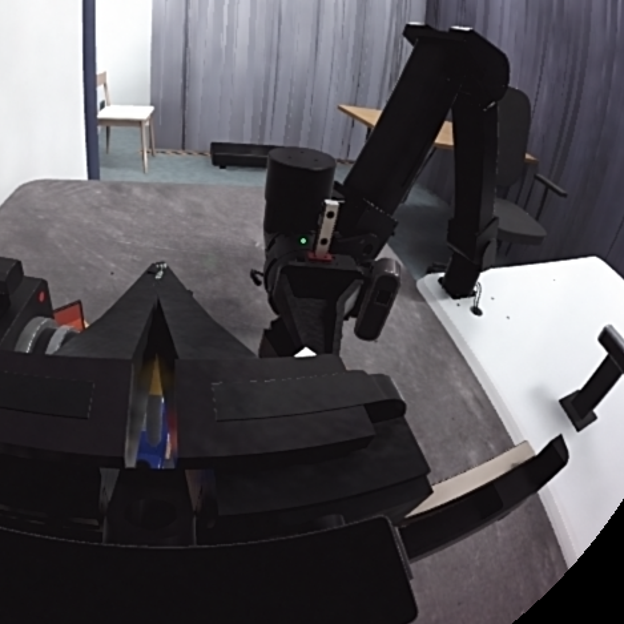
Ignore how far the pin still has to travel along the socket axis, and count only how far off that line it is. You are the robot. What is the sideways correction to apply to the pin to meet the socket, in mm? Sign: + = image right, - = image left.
-6 mm

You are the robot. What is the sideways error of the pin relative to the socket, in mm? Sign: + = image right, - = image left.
+6 mm

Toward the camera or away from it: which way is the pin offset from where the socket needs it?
Away

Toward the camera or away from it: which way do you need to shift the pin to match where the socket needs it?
Toward

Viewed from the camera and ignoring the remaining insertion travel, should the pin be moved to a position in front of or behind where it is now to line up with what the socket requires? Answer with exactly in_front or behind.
in_front
